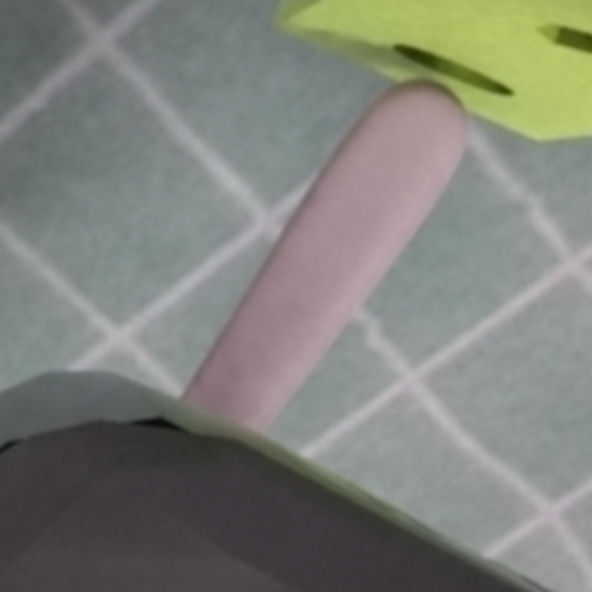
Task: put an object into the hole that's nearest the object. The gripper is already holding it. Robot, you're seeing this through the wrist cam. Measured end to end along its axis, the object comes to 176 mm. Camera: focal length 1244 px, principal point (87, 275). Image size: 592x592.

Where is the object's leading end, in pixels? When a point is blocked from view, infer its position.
(446, 85)
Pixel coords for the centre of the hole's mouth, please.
(453, 70)
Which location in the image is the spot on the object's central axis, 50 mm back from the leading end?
(247, 368)
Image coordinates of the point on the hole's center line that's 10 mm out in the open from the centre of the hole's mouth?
(426, 137)
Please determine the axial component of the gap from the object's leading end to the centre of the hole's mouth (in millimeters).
2 mm
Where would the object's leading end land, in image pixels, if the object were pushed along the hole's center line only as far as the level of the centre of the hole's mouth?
(453, 69)
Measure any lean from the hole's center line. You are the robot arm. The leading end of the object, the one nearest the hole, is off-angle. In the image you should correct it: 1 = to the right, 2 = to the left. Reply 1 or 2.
2
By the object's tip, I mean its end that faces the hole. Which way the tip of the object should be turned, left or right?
It should be turned to the left.
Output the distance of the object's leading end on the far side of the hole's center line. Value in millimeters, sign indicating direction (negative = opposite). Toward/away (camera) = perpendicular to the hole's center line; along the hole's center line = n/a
0
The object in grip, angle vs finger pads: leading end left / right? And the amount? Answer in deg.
0 deg
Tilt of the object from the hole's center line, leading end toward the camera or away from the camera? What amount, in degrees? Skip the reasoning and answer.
toward, 15 deg
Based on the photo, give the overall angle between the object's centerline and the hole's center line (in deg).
20 deg
